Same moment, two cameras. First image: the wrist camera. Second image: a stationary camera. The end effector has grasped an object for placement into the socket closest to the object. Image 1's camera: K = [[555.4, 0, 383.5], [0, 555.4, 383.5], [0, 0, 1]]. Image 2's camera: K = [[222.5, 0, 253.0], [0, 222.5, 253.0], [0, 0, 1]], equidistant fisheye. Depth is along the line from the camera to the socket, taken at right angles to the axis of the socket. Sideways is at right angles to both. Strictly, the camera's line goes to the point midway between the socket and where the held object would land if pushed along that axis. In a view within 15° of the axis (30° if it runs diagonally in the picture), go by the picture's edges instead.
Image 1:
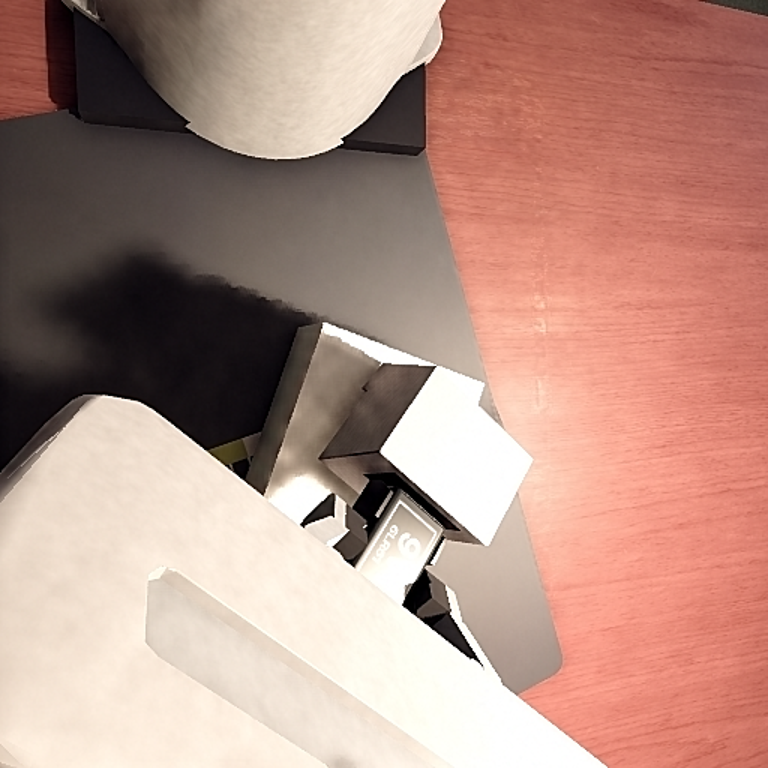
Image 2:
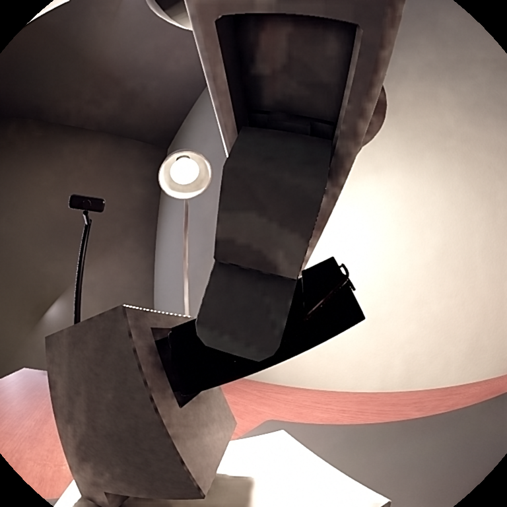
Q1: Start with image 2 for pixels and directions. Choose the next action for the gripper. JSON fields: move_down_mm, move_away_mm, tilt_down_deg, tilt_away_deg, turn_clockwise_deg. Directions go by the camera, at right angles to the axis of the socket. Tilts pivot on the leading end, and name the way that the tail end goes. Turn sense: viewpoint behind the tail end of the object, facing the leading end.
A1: {"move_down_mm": -0.3, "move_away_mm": -0.4, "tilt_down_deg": 1, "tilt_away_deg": 0, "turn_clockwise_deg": -2}
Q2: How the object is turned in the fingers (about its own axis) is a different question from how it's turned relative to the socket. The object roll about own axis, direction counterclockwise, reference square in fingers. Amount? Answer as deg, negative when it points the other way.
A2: -2
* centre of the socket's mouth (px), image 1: [410, 501]
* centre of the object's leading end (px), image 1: [410, 503]
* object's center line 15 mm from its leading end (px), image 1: [388, 539]
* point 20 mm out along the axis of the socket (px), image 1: [381, 549]
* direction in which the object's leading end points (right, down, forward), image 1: [0.52, -0.73, 0.44]
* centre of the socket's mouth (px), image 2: [186, 361]
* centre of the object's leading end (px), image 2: [188, 361]
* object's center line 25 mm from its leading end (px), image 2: [256, 335]
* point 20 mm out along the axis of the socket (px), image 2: [240, 342]
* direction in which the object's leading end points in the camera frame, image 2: [-0.92, 0.40, -0.05]
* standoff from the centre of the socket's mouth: 1 mm
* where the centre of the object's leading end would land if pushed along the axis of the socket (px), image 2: [187, 361]
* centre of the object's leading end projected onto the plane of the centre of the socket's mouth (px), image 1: [411, 502]
